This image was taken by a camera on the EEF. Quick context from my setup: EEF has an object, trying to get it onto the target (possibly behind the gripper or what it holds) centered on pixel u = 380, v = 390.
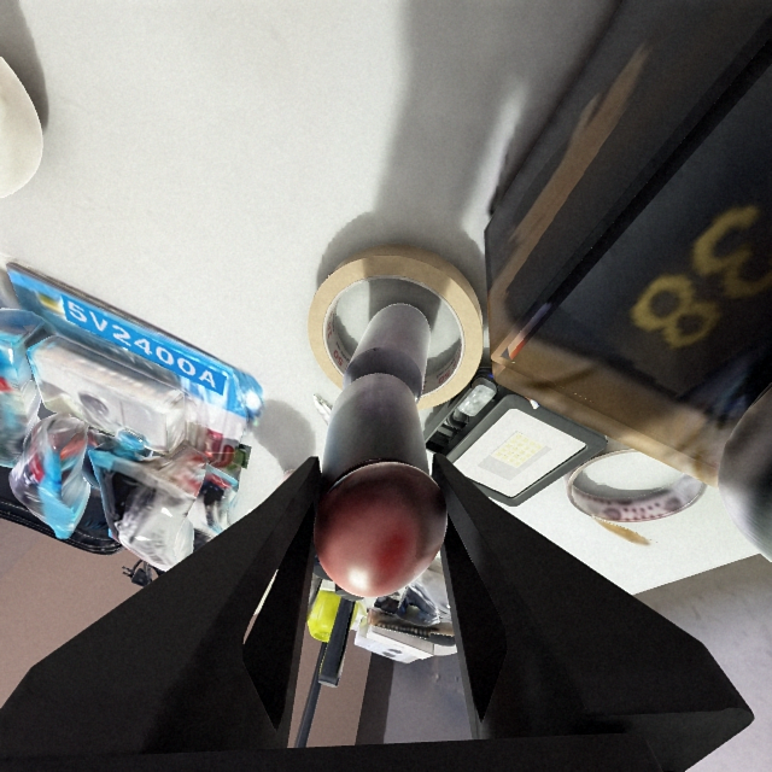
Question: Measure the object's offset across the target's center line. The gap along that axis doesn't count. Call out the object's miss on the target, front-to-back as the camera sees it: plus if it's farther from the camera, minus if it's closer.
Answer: +5 mm

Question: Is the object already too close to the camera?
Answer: No

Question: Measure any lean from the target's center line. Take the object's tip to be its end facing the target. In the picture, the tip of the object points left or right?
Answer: left

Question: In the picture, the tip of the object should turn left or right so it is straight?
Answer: right

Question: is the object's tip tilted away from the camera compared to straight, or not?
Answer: yes
